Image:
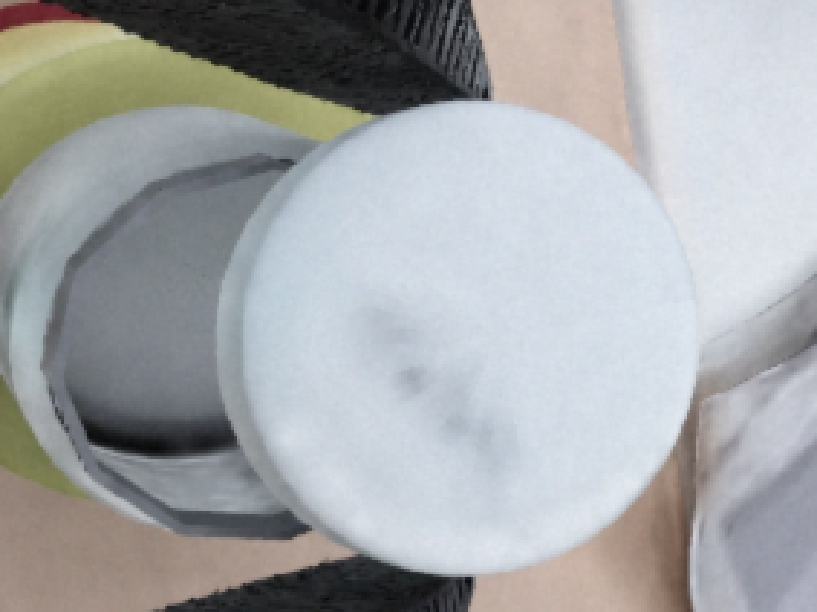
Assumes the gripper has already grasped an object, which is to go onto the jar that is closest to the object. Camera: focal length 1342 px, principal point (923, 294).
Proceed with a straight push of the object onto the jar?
Not yet. Swing the object's back end 3.0° left and 11.5° toward the bottom of the picture, pivoting on its leading end. Move the object 17 mm left and 5 mm toward the bottom of the picture. Then guide it straight on.
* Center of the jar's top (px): (281, 355)
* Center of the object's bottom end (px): (465, 336)
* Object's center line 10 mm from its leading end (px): (498, 337)
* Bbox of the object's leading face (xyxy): [215, 107, 664, 567]
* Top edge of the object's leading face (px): (425, 107)
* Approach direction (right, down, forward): [-0.64, -0.19, 0.74]
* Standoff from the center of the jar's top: 22 mm
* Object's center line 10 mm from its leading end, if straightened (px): (496, 354)
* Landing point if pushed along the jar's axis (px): (404, 302)
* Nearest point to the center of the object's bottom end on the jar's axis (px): (332, 397)
